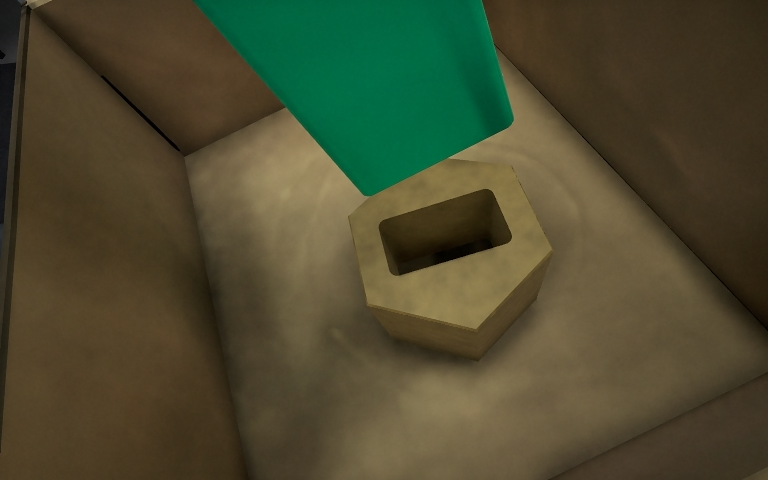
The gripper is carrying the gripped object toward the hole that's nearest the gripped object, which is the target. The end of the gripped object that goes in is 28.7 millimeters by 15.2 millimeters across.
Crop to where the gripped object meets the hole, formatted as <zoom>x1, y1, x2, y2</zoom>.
<zoom>200, 0, 600, 400</zoom>
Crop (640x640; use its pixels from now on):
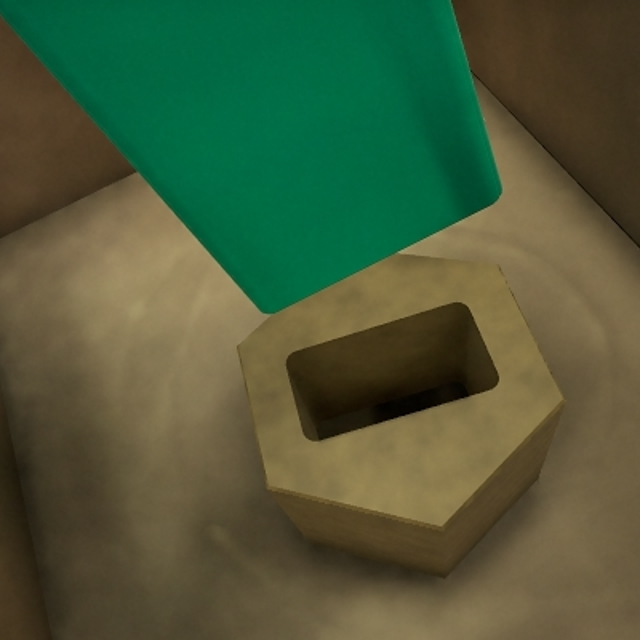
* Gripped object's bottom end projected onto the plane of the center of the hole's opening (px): (384, 347)
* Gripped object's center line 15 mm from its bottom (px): (304, 113)

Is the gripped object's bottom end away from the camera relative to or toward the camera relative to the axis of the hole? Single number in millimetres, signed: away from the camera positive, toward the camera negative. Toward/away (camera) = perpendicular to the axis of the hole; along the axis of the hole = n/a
3.9

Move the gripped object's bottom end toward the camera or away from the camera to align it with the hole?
Toward

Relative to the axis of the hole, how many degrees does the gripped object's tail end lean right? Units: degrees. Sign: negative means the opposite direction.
-14
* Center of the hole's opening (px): (387, 369)
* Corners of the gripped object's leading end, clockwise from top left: (242, 232), (457, 115), (509, 198), (262, 321)
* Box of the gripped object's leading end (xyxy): [242, 115, 509, 321]
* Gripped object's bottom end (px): (360, 217)

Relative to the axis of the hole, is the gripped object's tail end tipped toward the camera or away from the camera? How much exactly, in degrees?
Away, 4 degrees

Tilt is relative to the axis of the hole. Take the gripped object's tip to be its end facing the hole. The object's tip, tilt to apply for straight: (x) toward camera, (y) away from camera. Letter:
y
